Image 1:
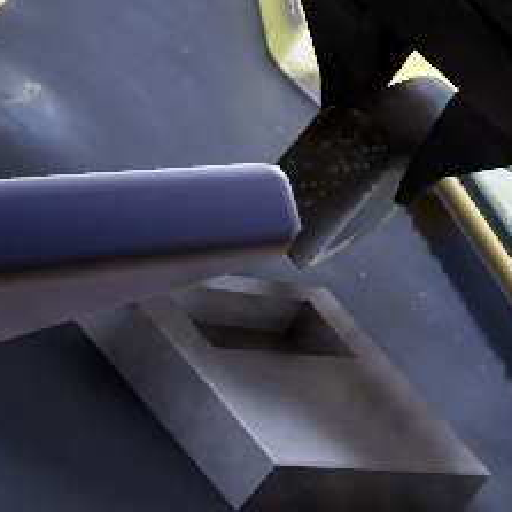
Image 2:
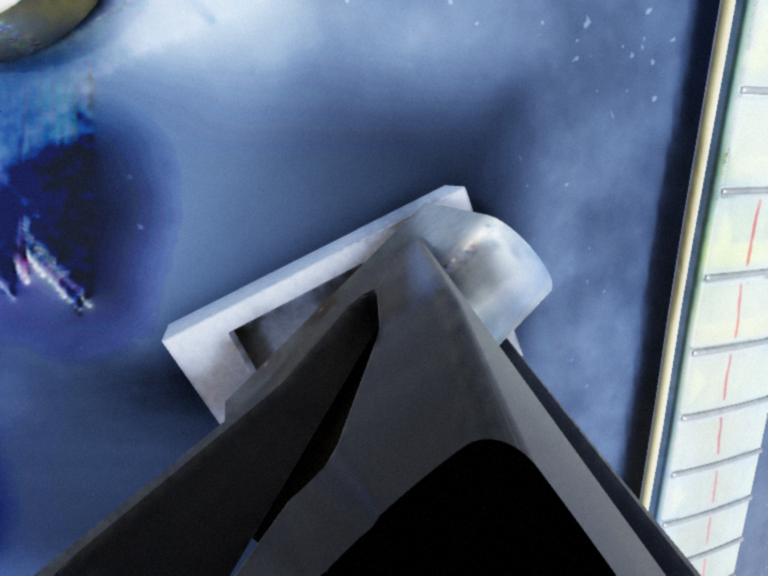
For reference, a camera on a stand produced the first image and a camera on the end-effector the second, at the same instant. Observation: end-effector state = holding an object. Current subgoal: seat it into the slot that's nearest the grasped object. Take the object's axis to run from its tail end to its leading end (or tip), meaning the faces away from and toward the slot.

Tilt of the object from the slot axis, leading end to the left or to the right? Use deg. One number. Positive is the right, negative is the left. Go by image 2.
0
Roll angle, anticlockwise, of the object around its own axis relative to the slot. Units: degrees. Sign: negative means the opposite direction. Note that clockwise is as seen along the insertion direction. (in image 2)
18
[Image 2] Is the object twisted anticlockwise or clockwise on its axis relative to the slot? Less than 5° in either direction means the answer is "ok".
anticlockwise
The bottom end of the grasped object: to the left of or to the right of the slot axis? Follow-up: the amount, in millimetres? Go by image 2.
left, 4.5 mm
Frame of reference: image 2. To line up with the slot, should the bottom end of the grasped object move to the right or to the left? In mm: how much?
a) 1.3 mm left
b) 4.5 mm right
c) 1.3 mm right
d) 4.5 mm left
b
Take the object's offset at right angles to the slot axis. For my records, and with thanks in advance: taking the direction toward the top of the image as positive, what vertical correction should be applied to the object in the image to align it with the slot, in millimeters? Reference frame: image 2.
-3.9 mm
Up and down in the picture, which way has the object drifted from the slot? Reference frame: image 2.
Up
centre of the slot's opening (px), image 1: (263, 323)
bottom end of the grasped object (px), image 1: (314, 220)
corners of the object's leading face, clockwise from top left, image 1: (235, 209), (324, 172), (387, 230), (302, 272)
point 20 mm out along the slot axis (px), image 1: (317, 258)
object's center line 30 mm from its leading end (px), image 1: (397, 122)
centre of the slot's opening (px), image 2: (346, 309)
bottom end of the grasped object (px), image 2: (354, 328)
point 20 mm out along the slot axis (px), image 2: (365, 332)
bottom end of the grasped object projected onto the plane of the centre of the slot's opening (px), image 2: (331, 298)
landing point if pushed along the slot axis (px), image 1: (242, 305)
